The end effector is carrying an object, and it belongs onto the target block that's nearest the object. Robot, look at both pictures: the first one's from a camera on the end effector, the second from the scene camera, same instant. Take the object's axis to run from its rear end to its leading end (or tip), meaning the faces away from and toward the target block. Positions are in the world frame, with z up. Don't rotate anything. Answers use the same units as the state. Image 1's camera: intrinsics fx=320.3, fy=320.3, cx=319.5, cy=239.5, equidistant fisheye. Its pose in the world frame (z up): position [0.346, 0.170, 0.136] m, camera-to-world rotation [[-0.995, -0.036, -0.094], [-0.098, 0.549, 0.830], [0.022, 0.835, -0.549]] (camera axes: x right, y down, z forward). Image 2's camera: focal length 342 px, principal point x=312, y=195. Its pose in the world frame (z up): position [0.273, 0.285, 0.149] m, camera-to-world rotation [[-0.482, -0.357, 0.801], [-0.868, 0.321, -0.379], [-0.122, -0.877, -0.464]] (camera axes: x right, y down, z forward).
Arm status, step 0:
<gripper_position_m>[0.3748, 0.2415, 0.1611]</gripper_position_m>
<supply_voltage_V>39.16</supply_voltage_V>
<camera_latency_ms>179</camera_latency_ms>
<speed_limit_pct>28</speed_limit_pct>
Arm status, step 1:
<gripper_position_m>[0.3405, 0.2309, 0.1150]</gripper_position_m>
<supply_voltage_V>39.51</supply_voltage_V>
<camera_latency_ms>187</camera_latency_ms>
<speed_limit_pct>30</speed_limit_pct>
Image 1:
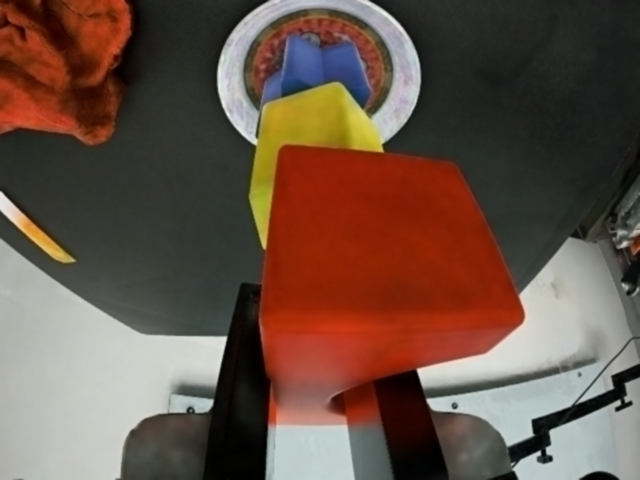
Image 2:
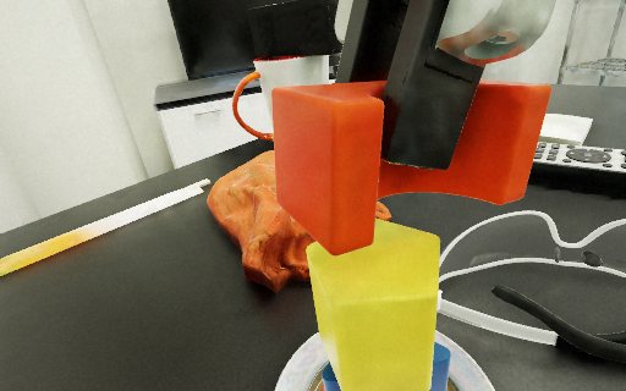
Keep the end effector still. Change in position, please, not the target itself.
[0.0000, 0.0000, 0.0000]
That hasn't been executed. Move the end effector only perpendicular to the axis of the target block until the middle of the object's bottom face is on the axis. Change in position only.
[0.0032, 0.0071, 0.0000]
